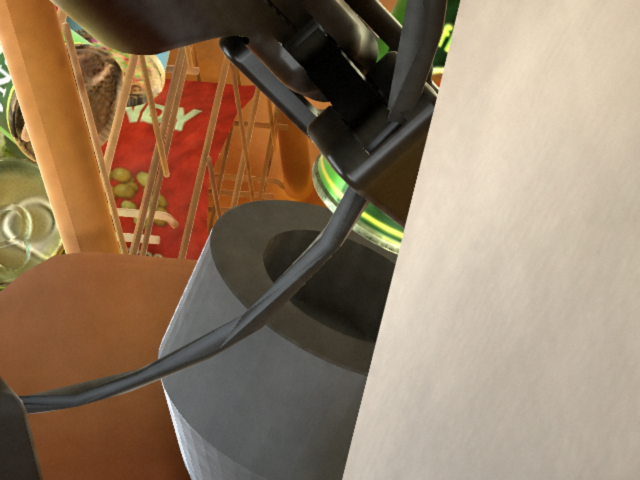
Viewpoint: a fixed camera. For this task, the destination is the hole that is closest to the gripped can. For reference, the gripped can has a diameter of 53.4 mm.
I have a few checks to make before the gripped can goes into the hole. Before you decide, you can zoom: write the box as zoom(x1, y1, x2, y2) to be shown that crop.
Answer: zoom(200, 90, 520, 410)
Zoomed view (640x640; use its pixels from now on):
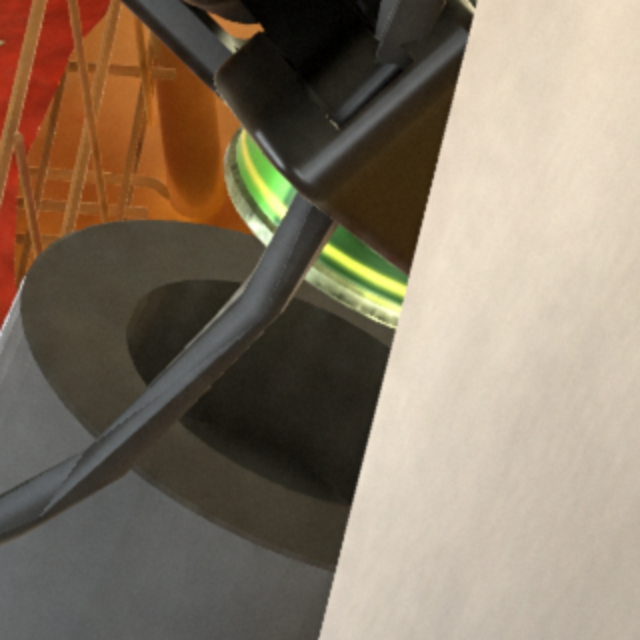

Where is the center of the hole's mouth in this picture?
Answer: [297, 390]

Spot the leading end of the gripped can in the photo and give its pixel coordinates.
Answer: [393, 233]

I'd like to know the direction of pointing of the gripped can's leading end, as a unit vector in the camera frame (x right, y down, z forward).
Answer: [-0.39, 0.78, 0.48]

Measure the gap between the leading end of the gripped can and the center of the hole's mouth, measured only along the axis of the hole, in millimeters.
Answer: 29 mm

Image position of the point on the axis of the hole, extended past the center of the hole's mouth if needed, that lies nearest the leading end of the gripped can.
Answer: [378, 231]

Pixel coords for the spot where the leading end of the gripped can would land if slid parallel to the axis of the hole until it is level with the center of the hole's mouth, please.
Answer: [312, 392]

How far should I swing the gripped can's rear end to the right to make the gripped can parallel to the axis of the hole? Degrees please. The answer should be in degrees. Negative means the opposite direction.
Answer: -1

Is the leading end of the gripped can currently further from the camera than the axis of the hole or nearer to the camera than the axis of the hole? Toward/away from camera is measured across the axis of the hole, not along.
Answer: Further

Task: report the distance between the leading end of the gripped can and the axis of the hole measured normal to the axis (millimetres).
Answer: 3 mm
